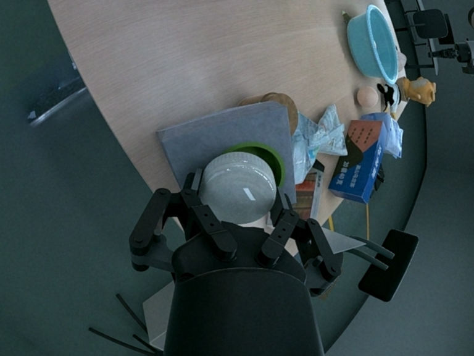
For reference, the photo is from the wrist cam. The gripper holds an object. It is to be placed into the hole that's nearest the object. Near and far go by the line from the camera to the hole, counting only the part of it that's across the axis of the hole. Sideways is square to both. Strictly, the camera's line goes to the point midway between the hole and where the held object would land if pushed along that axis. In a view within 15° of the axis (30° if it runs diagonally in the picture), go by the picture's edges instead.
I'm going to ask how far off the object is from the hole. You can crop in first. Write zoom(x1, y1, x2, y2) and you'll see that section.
zoom(150, 90, 320, 260)
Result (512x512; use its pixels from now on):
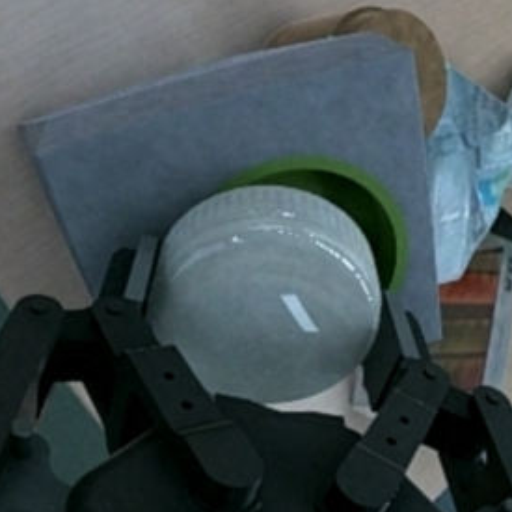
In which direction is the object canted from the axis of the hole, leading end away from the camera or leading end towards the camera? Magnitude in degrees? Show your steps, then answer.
Leading end at [265, 281]
20 mm back along its center line: [265, 321]
If it were straight, that would be at [279, 315]
The difference has a component of 0.4 px away from the camera
At about 2.73 px/mm, that's 0.4 / 2.73 = 0.1 mm
Its rear end leans asin(0.1 / 20) = 0° that way
Answer: 0 deg
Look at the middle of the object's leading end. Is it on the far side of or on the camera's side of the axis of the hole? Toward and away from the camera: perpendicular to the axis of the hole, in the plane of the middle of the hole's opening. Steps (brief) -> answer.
Leading end at [265, 281], hole at [295, 271]
Gap along the axis ≈ 10.3 mm
Pushed straight in, it lands at [259, 266]
Its miss has a component of 19.9 px towards the camera
Scale that way ≈ 2.51 px/mm
Offset = 19.9 / 2.51 = 7.9 mm
Answer: Camera's side
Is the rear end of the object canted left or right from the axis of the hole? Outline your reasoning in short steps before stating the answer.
Leading end at [265, 281]
20 mm back along its center line: [265, 321]
If it were straight, that would be at [279, 315]
The difference has a component of 15.5 px left
At about 3.38 px/mm, that's 15.5 / 3.38 = 4.6 mm
Its rear end leans asin(4.6 / 20) = 13° that way, so its leading end points right
Answer: Left
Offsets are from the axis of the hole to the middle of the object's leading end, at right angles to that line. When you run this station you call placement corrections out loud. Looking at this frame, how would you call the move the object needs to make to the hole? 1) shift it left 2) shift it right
2
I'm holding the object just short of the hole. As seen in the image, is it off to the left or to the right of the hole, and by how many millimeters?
To the left, 10.2 mm
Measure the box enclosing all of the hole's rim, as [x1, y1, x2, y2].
[185, 168, 396, 359]
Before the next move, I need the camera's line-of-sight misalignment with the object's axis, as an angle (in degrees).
36 deg
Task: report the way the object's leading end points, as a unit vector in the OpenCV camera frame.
[0.01, -0.57, 0.82]
